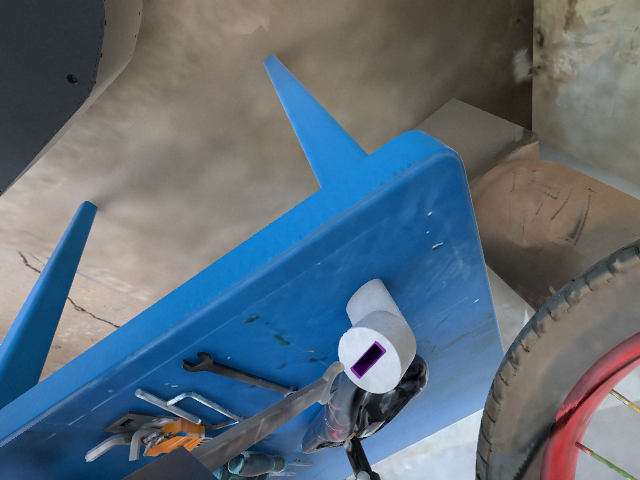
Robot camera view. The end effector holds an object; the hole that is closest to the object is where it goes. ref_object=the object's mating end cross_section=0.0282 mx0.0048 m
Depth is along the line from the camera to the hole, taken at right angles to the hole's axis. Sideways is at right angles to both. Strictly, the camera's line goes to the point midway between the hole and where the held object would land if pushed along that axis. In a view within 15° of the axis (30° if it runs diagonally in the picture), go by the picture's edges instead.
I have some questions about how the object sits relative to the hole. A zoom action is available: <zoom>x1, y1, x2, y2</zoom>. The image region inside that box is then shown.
<zoom>230, 290, 420, 480</zoom>
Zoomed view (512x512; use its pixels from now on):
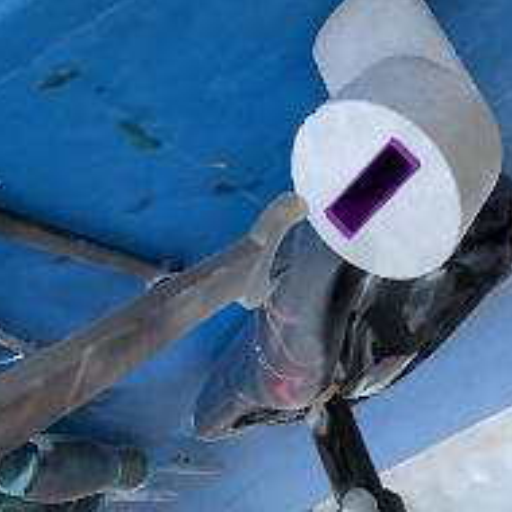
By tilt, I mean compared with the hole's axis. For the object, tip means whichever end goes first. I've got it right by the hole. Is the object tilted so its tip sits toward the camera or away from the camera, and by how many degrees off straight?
Tip away from the camera, 16.4°
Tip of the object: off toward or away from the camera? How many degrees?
Away, 16.4°
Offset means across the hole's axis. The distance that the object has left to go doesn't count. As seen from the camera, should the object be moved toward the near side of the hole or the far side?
near
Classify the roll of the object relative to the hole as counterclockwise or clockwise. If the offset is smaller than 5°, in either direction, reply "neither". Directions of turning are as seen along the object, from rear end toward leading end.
counterclockwise
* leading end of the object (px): [292, 236]
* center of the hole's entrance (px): [370, 189]
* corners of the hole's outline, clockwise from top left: [390, 143], [415, 168], [351, 233], [329, 209]
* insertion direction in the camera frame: [0.56, -0.14, 0.82]
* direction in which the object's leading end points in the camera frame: [0.47, 0.15, 0.87]
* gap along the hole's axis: 29.0 mm
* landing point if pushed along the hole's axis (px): [342, 184]
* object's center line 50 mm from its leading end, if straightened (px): [171, 361]
